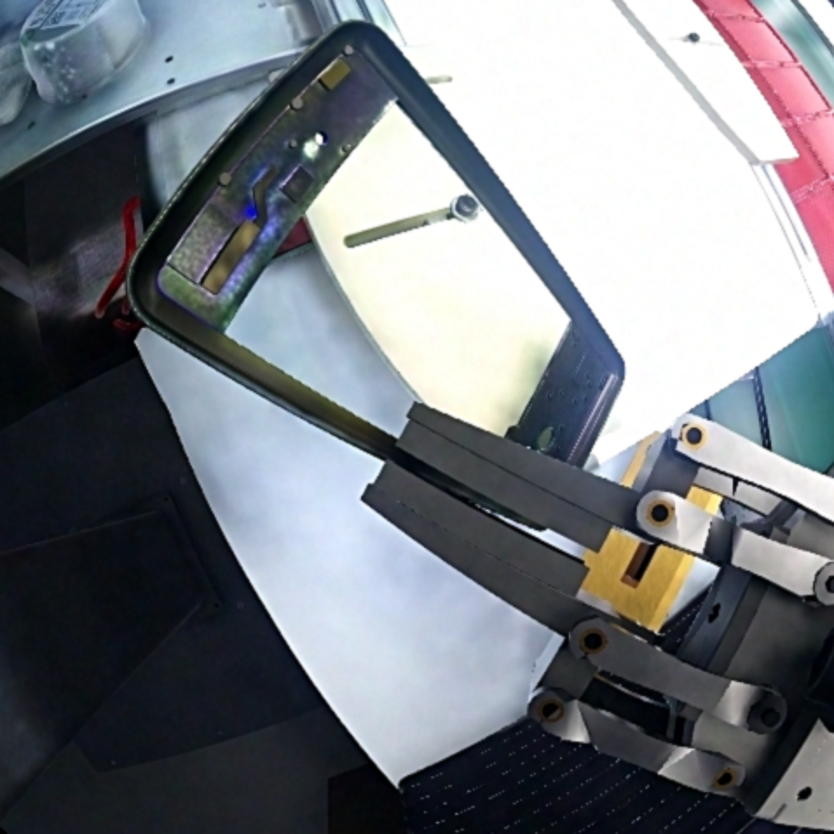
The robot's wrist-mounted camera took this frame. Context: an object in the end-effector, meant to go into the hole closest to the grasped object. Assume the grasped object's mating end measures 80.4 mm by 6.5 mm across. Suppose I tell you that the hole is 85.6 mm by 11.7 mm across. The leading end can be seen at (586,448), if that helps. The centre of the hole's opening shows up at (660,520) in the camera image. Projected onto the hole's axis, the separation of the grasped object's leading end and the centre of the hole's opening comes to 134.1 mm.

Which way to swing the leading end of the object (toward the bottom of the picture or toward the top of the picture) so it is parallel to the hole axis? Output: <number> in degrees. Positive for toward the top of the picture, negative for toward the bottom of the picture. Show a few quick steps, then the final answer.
Leading end at (586,448)
50 mm back along its center line: (531,399)
If it were straight, that would be at (529,390)
The difference has a component of 8.7 px toward the bottom of the picture
At about 2.41 px/mm, that's 8.7 / 2.41 = 3.6 mm
Its rear end leans asin(3.6 / 50) = 4° that way, so its leading end points toward the top of the picture
Final answer: -4

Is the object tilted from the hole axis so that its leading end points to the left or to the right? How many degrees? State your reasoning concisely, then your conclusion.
Leading end at (586,448)
50 mm back along its center line: (531,399)
If it were straight, that would be at (529,390)
The difference has a component of 1.5 px to the right
At about 2.69 px/mm, that's 1.5 / 2.69 = 0.6 mm
Its rear end leans asin(0.6 / 50) = 1° that way, so its leading end points to the left
Final answer: Left, 1°

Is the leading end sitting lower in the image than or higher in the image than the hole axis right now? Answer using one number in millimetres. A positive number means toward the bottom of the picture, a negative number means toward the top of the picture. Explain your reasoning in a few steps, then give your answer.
Leading end at (586,448), hole at (660,520)
Gap along the axis ≈ 134.1 mm
Pushed straight in, it lands at (663,527)
Its miss has a component of 6.9 px toward the bottom of the picture
Scale that way ≈ 1.41 px/mm
Offset = 6.9 / 1.41 = 4.9 mm
Final answer: 4.9

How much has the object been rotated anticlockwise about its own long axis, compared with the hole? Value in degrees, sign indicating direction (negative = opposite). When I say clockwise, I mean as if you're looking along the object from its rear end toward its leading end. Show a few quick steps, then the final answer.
Across its leading end, its midline runs from (548,522) to (620,377)
Matched to the hole, that would run from (549,522) to (619,377)
So it's rolled about 1° clockwise
Final answer: -1

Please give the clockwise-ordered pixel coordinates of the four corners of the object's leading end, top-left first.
(614,375), (626,379), (554,525), (542,519)

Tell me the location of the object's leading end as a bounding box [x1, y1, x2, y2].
[542, 375, 626, 525]

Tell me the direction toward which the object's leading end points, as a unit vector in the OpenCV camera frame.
[0.49, 0.46, 0.74]
